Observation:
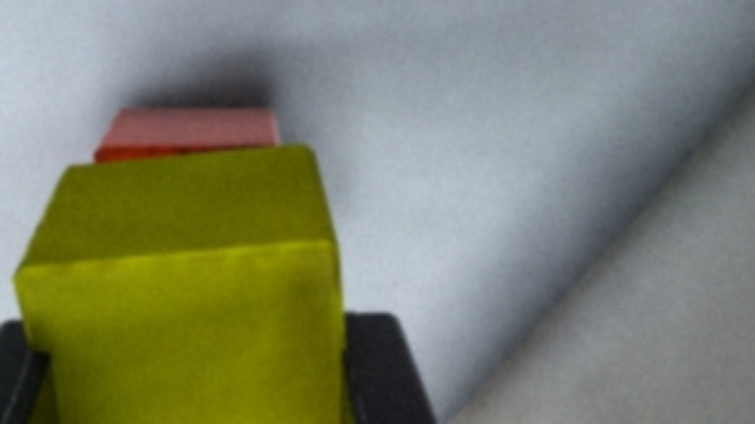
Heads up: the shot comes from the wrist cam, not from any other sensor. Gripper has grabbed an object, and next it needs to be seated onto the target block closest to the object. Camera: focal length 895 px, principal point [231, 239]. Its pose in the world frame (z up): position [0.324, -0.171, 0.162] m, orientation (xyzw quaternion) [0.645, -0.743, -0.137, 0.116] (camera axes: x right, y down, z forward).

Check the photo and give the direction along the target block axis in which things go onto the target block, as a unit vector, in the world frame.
[0.00, 0.00, -1.00]
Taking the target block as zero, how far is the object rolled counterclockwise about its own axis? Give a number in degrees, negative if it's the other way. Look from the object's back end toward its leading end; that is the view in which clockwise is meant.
5.6
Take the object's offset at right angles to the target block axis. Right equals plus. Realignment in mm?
-2.3 mm
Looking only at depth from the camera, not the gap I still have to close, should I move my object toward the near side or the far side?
Toward the far side.
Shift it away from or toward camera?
Away
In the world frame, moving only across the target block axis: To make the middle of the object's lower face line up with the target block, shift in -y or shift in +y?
+y
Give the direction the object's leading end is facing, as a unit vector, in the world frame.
[0.08, -0.01, -1.00]
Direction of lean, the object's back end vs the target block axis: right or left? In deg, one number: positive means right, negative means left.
0.9
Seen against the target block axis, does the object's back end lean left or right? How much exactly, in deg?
0.9 deg right
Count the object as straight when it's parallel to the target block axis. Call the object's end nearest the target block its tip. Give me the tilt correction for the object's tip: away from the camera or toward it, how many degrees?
Away from the camera, 4.8°
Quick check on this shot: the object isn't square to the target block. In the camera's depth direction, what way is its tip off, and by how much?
Toward the camera, 4.8°
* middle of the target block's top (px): [188, 236]
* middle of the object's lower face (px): [201, 264]
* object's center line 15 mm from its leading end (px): [197, 326]
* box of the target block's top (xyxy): [90, 146, 283, 320]
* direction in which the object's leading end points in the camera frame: [0.00, -0.43, 0.90]
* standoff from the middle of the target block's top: 29.1 mm
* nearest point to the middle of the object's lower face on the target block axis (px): [177, 315]
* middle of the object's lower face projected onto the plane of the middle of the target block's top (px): [208, 193]
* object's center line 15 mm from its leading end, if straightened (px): [196, 315]
